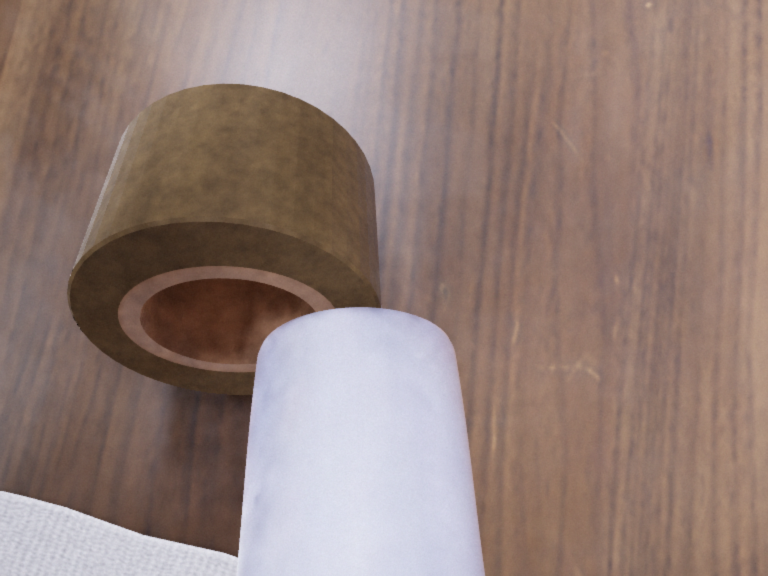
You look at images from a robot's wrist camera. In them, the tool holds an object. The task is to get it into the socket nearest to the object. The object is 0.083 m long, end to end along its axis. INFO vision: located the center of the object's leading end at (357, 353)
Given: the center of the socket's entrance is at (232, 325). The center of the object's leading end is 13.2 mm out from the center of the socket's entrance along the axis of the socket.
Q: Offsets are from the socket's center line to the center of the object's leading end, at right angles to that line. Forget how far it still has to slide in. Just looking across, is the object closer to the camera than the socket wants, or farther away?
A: closer
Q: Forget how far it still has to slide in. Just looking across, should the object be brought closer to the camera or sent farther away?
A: farther away
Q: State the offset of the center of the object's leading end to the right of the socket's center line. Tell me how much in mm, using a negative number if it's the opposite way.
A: +24.0
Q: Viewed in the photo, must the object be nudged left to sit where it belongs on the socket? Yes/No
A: Yes
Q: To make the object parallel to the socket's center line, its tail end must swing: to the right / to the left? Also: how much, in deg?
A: 0°
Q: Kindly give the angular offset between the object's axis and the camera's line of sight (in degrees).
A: 58°
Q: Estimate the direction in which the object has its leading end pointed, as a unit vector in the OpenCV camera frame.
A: [-0.05, -0.78, 0.62]
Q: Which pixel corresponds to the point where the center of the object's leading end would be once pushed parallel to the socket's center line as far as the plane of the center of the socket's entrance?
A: (355, 295)
